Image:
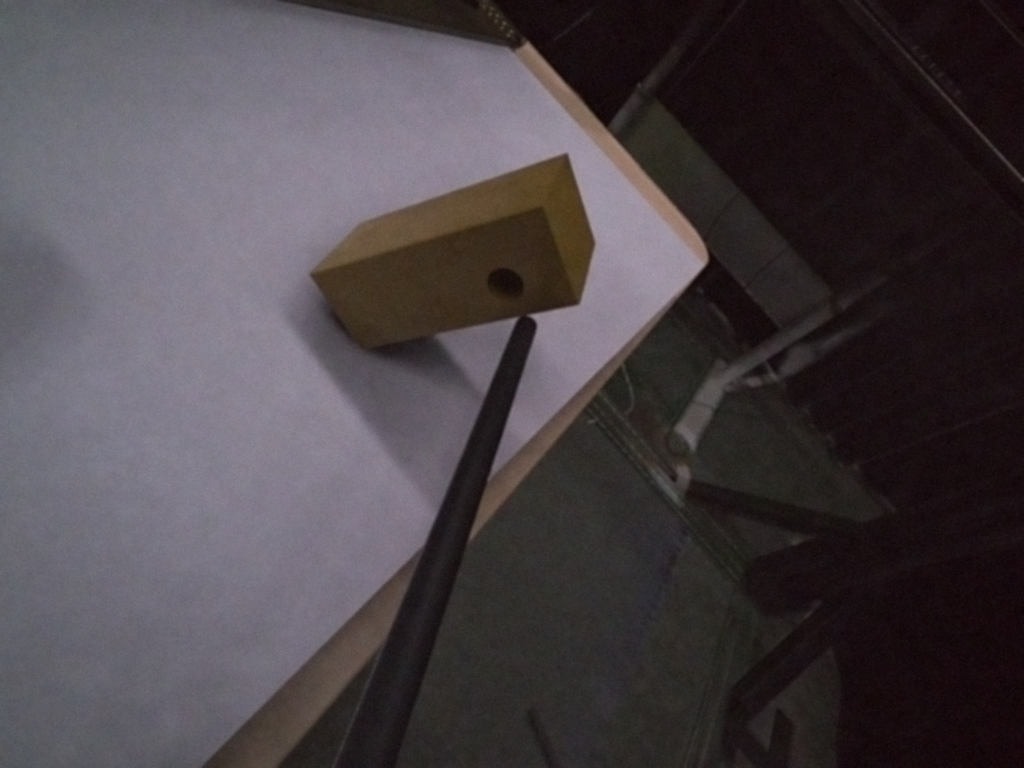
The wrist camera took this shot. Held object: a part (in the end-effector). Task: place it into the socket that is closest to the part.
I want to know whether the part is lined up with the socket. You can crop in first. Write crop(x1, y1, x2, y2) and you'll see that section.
crop(430, 240, 670, 480)
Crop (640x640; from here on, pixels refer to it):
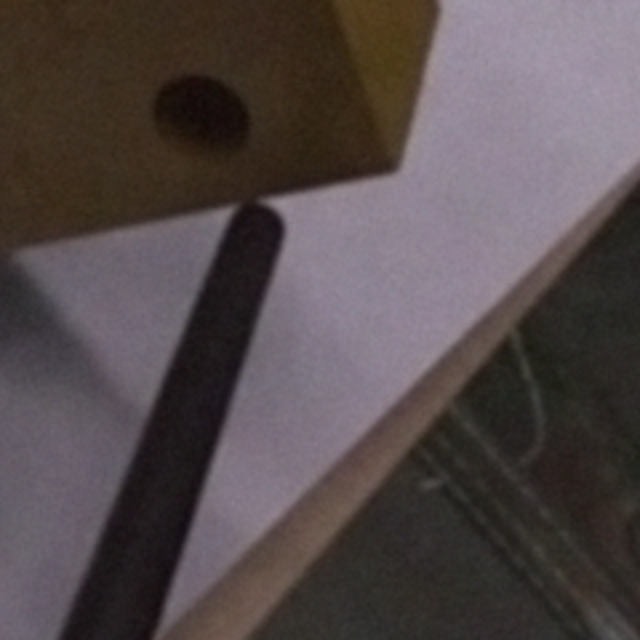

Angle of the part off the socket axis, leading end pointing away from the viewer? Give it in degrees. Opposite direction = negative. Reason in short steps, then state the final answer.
If it were straight, the part would be seen about 38° from end-on
It's seen about 37° from end-on
Its tail end leans 38 - 37 = 1° toward the viewer, so its leading end points away from the viewer
Final answer: 1

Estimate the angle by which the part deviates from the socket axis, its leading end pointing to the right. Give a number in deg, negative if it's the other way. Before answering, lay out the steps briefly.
Leading end at (260, 219)
20 mm back along its center line: (184, 424)
If it were straight, that would be at (182, 427)
The difference has a component of 0.1 px to the right
At about 18.08 px/mm, that's 0.1 / 18.08 = 0.0 mm
Its tail end leans asin(0.0 / 20) = 0° that way
Final answer: 0

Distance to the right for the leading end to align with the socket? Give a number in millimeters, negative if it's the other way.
-6.0

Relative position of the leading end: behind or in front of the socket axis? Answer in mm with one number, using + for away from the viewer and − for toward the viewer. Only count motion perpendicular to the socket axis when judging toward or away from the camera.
4.2
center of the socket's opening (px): (201, 120)
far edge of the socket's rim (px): (186, 159)
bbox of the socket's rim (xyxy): [152, 74, 251, 164]
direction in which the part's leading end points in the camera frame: [0.23, -0.65, 0.72]
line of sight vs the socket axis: 35°
